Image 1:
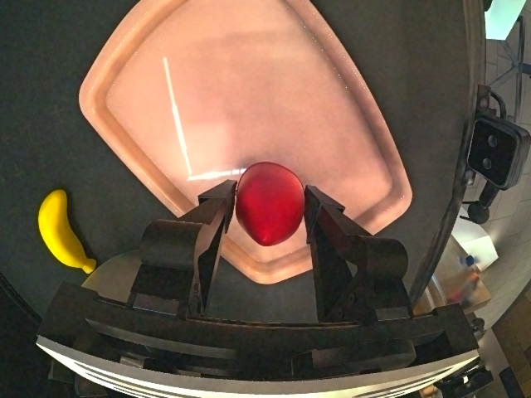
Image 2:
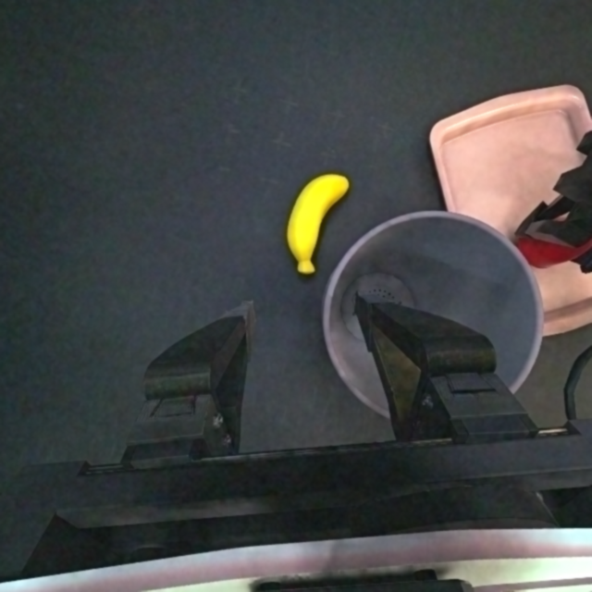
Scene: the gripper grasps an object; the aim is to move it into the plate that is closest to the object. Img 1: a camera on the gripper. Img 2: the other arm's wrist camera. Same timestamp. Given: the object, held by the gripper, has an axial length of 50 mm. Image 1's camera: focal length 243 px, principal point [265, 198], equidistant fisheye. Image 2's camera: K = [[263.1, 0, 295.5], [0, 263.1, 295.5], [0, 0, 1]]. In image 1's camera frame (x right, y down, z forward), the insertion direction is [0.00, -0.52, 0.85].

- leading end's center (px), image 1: [268, 194]
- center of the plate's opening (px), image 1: [255, 143]
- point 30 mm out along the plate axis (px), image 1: [252, 163]
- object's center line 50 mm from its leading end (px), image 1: [271, 240]
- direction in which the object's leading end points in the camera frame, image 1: [-0.01, -0.42, 0.91]
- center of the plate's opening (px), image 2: [535, 212]
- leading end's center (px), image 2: [538, 245]
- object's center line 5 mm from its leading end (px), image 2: [543, 243]
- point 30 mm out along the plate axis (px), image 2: [569, 201]
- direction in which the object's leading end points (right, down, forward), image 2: [-0.04, 0.10, 0.99]
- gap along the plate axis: 0.0062 m
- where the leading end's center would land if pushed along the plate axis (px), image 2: [532, 246]
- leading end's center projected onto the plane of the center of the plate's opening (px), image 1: [268, 189]
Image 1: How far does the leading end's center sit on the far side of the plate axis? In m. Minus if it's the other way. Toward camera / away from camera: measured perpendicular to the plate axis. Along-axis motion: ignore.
0.0302
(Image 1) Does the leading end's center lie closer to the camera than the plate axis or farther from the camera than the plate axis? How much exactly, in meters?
farther, 0.0302 m
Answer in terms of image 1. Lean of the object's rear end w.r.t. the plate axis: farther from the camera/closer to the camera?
closer
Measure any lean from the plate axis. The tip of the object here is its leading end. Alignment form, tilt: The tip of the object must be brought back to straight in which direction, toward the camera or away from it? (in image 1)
The tip must be brought back 7° toward the camera.
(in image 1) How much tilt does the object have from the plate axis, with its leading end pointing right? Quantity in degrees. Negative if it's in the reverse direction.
0
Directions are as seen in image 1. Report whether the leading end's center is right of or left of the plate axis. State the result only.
right
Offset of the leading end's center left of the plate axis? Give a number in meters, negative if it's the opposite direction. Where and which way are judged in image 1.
-0.0089
